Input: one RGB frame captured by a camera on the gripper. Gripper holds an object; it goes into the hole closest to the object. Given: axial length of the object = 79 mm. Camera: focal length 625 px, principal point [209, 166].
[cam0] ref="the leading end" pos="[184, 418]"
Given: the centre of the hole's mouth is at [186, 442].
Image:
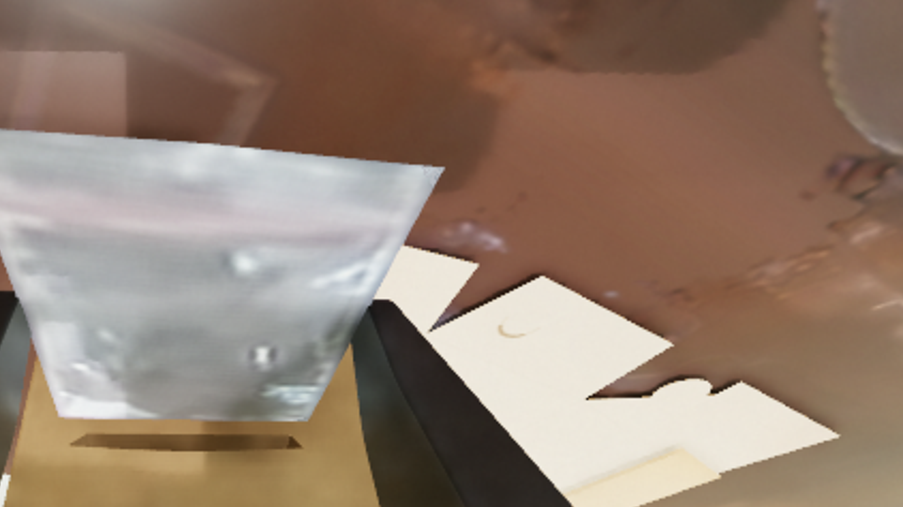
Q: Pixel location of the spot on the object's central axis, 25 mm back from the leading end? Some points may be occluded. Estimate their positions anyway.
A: [186, 363]
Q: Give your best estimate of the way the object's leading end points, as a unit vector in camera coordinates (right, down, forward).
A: [-0.04, 0.66, 0.75]
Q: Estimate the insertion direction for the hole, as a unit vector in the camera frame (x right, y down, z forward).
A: [-0.04, 0.75, 0.66]
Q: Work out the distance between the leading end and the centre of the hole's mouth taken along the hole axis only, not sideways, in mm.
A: 17
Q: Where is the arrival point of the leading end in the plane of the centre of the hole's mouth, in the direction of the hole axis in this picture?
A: [183, 456]
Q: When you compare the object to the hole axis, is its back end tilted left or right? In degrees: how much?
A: 0°
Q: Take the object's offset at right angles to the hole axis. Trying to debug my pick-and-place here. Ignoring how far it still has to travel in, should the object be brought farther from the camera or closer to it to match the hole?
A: Farther
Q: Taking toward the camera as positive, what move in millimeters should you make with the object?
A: -3 mm
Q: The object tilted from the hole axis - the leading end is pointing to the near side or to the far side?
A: far side
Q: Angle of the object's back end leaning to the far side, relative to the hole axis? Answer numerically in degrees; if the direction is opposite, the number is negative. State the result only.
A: -7
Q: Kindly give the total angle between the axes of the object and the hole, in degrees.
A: 7
